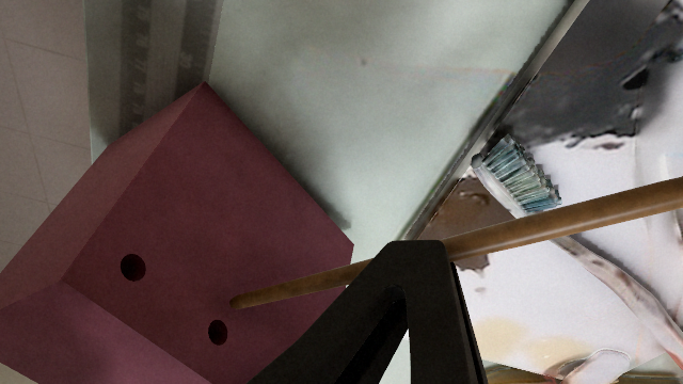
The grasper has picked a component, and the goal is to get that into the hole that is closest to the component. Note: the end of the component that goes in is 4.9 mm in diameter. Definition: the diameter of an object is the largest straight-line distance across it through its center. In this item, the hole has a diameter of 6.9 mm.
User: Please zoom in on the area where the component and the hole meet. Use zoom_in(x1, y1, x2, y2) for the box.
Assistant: zoom_in(180, 244, 320, 384)
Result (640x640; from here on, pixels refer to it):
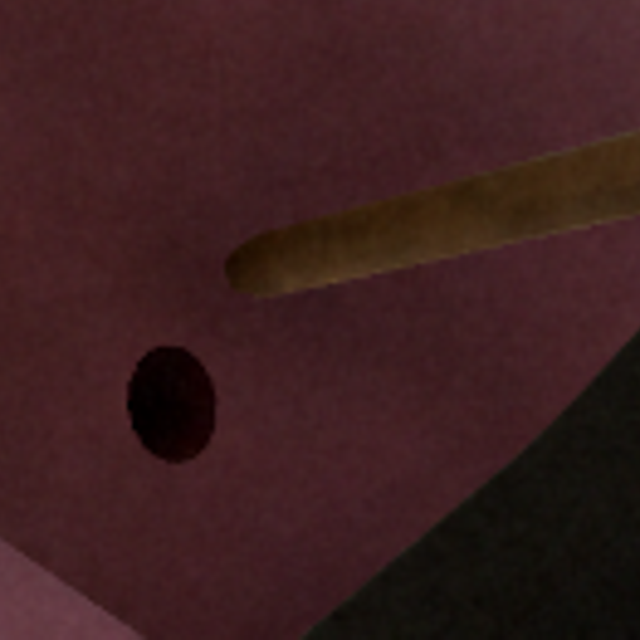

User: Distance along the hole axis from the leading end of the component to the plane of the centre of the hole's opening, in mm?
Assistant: 2 mm

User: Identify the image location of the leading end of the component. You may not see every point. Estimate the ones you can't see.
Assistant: [237, 271]

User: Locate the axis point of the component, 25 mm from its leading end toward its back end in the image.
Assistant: [586, 185]

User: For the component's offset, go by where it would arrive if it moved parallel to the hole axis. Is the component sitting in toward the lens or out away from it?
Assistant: out

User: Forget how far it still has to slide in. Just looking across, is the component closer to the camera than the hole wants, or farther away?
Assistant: farther away

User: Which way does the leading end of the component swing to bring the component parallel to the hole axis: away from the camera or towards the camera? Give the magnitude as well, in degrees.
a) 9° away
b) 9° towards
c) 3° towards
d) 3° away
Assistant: a

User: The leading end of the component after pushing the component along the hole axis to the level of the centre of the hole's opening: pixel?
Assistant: [218, 278]

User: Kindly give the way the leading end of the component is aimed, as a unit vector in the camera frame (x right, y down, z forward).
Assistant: [-0.89, 0.28, 0.36]

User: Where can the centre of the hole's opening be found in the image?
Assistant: [173, 403]

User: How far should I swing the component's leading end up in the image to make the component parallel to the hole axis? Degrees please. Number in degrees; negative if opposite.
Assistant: -3

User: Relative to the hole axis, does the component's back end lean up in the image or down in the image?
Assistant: down
